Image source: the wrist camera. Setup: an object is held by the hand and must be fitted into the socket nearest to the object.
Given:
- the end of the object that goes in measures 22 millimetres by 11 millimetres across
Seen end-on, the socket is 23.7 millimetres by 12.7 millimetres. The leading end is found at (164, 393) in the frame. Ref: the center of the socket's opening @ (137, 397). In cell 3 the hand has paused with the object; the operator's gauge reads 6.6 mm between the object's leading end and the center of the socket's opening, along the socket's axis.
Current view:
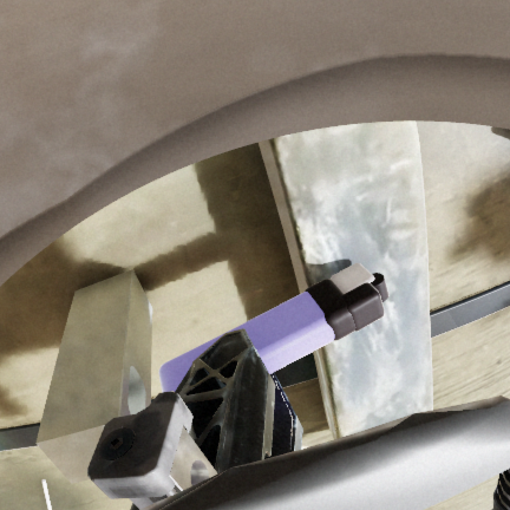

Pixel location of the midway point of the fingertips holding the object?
(251, 346)

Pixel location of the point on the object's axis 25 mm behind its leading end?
(230, 361)

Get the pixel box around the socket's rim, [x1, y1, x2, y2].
[127, 365, 145, 430]

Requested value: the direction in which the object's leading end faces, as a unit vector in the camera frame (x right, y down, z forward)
[-0.89, 0.46, 0.07]

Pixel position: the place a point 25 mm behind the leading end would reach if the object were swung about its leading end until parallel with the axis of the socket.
(234, 370)

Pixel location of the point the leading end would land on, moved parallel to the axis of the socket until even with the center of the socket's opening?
(147, 398)

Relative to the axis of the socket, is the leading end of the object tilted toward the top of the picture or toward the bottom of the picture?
down

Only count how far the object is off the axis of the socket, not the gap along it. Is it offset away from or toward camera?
Away

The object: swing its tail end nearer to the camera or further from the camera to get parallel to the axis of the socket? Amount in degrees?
2 degrees nearer

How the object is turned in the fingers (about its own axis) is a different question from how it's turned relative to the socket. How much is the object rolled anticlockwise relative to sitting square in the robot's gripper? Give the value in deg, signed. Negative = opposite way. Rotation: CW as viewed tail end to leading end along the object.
2

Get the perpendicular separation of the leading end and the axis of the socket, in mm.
10
